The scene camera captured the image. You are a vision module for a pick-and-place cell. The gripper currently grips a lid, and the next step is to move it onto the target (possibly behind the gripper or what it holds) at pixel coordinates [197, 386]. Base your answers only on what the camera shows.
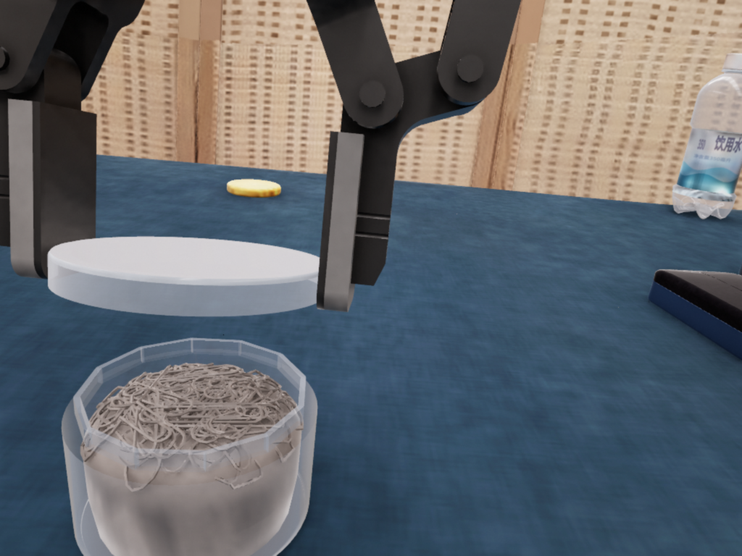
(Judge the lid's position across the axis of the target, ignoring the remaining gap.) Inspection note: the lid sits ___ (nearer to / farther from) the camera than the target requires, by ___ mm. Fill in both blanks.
Farther from, 3 mm
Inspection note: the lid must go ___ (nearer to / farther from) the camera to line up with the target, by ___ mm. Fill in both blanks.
Nearer to, 3 mm
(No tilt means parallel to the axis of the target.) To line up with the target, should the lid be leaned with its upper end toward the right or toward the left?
Its upper end should be leaned toward the left.
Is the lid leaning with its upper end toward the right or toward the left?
Its upper end is leaning toward the right.
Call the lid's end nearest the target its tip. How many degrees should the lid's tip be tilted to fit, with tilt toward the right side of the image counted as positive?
3°
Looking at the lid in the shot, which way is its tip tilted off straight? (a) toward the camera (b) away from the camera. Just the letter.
a
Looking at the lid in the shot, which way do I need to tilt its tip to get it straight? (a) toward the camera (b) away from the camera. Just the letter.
b
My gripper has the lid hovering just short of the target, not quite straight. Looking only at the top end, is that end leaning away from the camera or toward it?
Away from the camera.
